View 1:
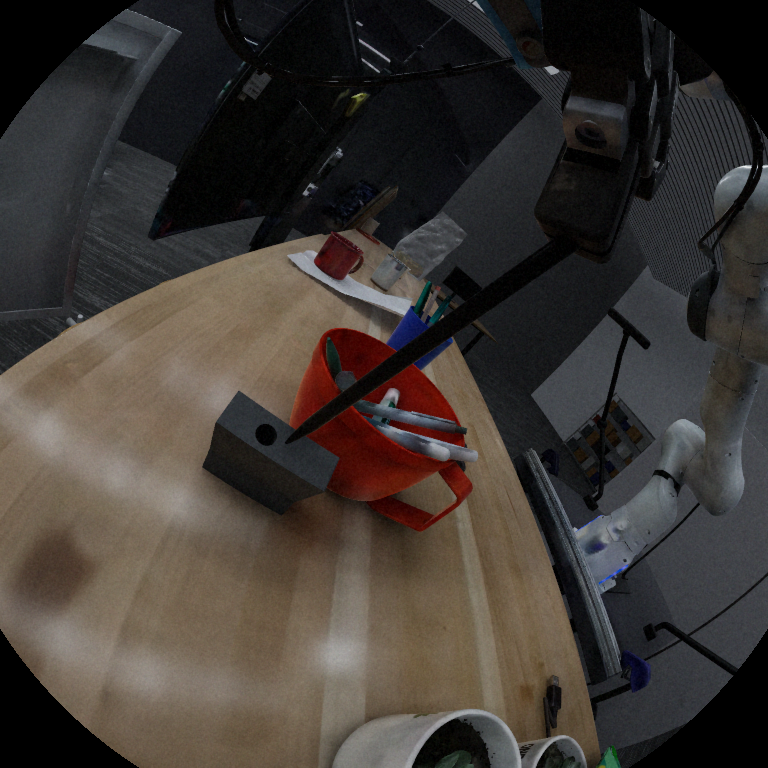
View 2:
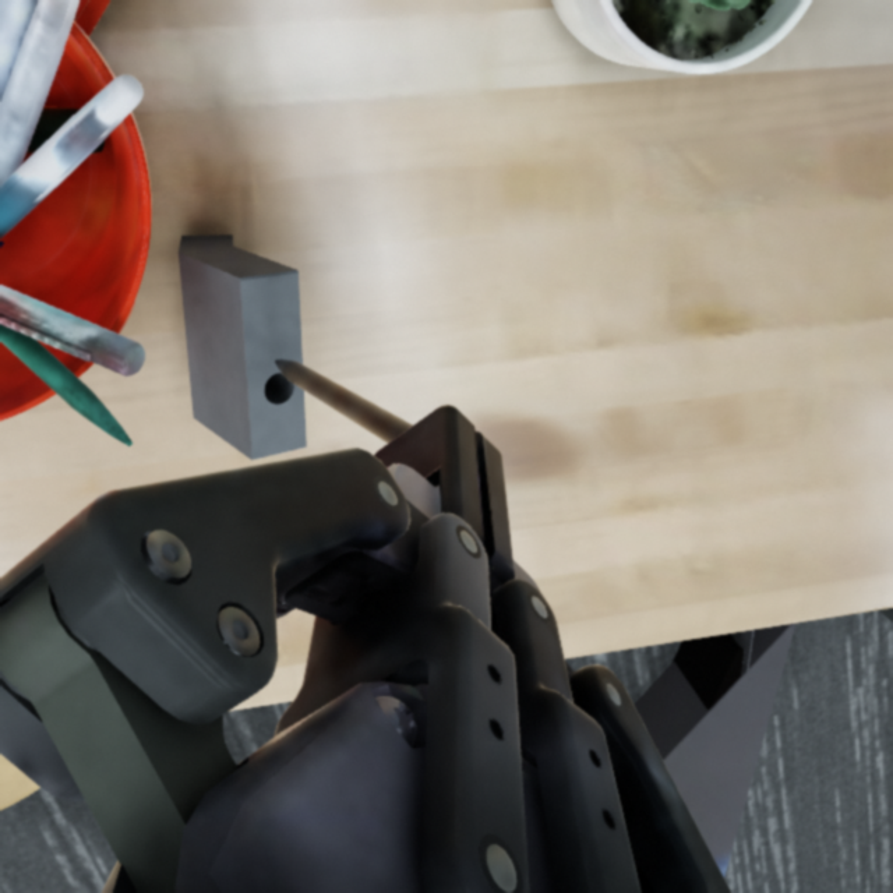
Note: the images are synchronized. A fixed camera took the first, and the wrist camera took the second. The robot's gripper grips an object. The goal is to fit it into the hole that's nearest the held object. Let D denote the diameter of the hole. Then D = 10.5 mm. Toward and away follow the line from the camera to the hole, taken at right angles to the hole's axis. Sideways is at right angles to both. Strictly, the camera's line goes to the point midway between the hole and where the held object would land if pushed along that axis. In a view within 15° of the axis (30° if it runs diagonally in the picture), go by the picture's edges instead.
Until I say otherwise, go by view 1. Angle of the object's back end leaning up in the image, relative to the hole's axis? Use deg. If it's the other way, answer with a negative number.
9
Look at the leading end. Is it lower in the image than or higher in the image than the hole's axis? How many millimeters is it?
lower, 2.3 mm
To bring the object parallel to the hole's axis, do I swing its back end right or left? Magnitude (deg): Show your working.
Leading end at (286, 442)
50 mm back along its center line: (357, 391)
If it were straight, that would be at (330, 401)
The difference has a component of 29.2 px right
At about 2.71 px/mm, that's 29.2 / 2.71 = 10.8 mm
Its back end leans asin(10.8 / 50) = 12° that way, so its leading end points left
=> left, 12°
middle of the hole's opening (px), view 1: (266, 434)
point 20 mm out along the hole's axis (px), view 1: (277, 420)
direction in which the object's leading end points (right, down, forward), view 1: [-0.70, 0.48, 0.52]
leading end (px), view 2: (277, 361)
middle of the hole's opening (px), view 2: (279, 388)
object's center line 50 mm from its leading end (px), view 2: (320, 386)
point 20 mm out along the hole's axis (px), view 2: (309, 405)
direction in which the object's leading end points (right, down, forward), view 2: [-0.38, -0.21, 0.90]
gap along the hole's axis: 2.4 mm
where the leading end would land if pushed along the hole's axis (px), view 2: (273, 360)
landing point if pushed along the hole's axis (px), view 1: (285, 444)
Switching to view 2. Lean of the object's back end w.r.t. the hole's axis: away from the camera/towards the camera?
towards
